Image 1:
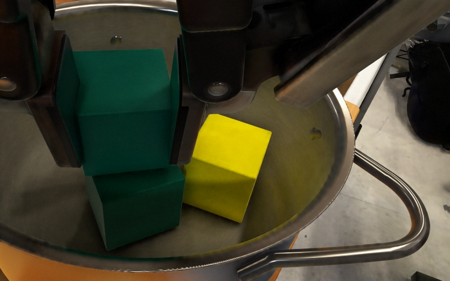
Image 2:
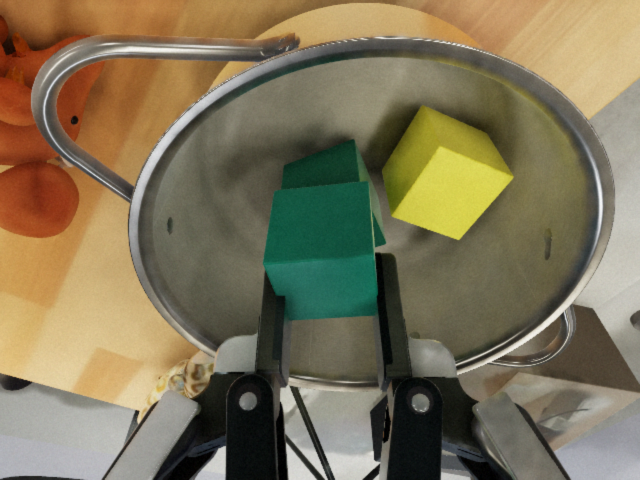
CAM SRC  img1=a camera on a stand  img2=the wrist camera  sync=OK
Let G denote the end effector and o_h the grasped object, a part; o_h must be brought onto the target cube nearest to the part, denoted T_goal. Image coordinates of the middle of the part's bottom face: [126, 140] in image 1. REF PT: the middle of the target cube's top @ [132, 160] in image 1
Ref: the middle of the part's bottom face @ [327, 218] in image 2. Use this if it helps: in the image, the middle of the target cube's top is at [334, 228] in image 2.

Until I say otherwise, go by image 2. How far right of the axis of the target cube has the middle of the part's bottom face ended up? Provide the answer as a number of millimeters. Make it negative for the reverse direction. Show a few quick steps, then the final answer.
Leading end at [327, 218], target cube at [334, 228]
Gap along the axis ≈ 3.3 mm
Pushed straight on, it lands at [327, 212]
Its miss has a component of 6.3 px left
Scale that way ≈ 2.93 px/mm
Offset = 6.3 / 2.93 = 2.2 mm
So: -2.2
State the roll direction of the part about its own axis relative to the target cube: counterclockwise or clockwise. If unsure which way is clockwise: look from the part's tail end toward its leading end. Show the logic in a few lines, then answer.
Across its leading end, its midline runs from [284, 222] to [371, 214]
Matched to the target cube, that would run from [287, 229] to [369, 206]
So it's rolled about 14° clockwise
So: Clockwise
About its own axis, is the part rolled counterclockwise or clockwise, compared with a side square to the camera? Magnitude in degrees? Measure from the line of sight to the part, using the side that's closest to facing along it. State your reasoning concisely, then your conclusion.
Across its leading end, its midline runs from [284, 222] to [371, 214]
Square to the camera, that would run from [283, 217] to [371, 219]
So it's rolled about 10° counterclockwise
So: 10° counterclockwise
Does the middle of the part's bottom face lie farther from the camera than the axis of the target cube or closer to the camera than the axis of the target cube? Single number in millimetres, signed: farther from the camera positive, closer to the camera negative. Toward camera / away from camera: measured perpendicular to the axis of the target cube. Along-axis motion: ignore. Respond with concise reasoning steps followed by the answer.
Image 2: leading end at [327, 218], target cube at [334, 228]
Image 1: leading end at [126, 140], target cube at [132, 160]
Let g be the gap along the axis, d the offset away from image 2's camera, and s the offset to the right in image 2
s ≈ -2.2 mm
In image 2 it looks -3.4 mm out along the axis: 0.65 g + 0.76 d + 0.01 s = -3.4
In image 1 it looks 7.6 mm out along the axis: 0.69 g - 0.73 d - 0.03 s = 7.6
Solving: g = 3.3 mm, d = -7.2 mm
So: -7.2
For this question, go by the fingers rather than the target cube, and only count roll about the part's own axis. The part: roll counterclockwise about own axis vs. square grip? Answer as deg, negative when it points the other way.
7
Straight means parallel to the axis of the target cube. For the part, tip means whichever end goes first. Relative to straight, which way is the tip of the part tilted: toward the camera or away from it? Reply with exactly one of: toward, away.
toward
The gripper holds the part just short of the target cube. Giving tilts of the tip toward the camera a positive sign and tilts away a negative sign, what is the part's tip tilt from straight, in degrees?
+6°
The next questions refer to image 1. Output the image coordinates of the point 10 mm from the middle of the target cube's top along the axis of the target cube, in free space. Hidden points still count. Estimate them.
[132, 140]
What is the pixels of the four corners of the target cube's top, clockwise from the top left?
[79, 143], [156, 126], [186, 179], [102, 204]
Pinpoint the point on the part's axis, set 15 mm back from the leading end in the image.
[124, 111]
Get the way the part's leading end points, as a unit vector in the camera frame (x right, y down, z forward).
[-0.14, 0.65, 0.75]
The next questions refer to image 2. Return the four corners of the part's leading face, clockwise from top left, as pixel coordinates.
[273, 189], [368, 179], [374, 243], [293, 250]
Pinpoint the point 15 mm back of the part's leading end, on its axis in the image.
[326, 253]
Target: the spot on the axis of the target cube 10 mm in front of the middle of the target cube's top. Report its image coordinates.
[334, 248]
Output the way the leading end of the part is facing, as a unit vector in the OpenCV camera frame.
[0.03, -0.75, 0.67]
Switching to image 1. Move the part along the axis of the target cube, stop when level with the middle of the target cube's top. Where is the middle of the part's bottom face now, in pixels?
[127, 146]
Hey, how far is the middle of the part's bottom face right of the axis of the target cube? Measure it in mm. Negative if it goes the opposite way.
-1.8
